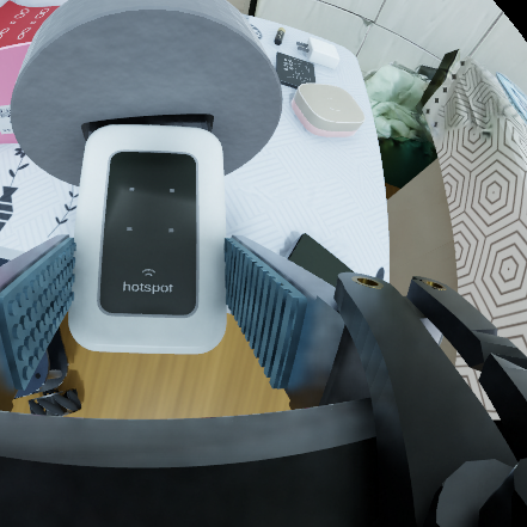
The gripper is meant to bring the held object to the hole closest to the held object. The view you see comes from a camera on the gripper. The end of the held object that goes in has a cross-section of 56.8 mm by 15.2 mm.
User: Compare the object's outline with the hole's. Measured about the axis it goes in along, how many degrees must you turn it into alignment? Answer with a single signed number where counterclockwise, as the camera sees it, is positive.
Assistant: +3 degrees
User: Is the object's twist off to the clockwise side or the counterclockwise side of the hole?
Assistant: clockwise
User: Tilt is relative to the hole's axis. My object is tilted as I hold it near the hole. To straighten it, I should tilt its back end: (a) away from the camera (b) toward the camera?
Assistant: b
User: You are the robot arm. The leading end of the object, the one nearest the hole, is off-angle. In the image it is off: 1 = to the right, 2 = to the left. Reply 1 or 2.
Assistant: 1
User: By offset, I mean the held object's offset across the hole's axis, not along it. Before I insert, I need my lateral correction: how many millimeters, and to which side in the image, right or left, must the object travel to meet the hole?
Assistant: 2.8 mm, left
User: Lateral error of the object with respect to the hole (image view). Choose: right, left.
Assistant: Right
